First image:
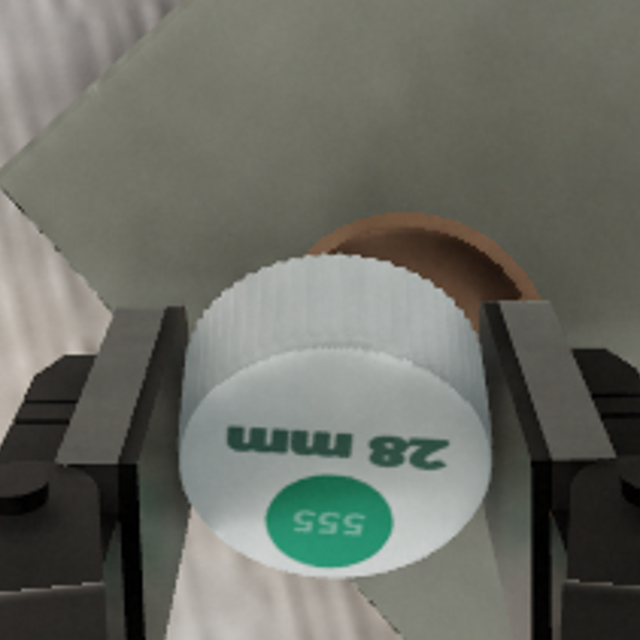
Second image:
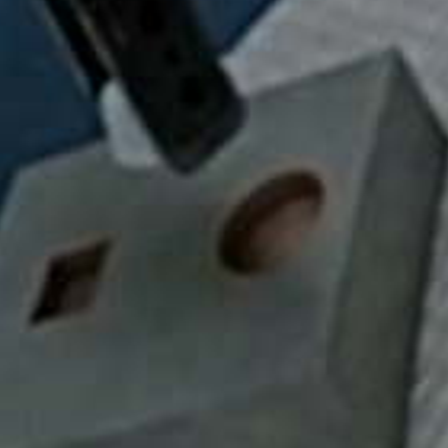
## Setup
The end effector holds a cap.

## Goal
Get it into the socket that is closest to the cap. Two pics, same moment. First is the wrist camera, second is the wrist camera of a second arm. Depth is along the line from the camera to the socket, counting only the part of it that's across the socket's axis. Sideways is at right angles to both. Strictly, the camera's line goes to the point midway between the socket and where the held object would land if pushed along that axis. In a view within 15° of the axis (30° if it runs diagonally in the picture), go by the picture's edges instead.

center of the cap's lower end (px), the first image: (333, 374)
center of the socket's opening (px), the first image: (408, 353)
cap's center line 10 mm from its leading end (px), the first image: (334, 444)
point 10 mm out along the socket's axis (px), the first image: (404, 382)
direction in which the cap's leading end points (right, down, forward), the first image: [0.03, -0.44, 0.90]
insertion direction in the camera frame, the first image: [0.15, -0.09, 0.99]
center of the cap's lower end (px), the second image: (178, 139)
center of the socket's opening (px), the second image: (270, 220)
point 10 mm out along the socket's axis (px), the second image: (247, 185)
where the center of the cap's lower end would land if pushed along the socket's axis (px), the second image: (256, 256)
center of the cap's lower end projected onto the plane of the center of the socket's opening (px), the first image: (360, 282)
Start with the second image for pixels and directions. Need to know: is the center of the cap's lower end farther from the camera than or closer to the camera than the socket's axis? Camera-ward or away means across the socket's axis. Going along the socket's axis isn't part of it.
closer
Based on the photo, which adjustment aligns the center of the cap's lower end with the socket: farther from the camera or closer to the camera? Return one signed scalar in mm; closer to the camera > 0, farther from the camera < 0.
-7
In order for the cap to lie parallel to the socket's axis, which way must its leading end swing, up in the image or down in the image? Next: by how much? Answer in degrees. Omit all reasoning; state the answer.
20° up
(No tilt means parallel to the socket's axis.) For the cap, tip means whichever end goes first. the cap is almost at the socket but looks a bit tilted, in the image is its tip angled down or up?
its tip is angled down.
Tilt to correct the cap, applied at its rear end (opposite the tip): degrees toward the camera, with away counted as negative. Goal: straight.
10°
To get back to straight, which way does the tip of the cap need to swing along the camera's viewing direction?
Away from the camera
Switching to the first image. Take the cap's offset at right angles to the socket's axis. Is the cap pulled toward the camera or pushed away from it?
pulled
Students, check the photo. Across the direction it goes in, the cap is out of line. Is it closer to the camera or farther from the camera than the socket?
Closer
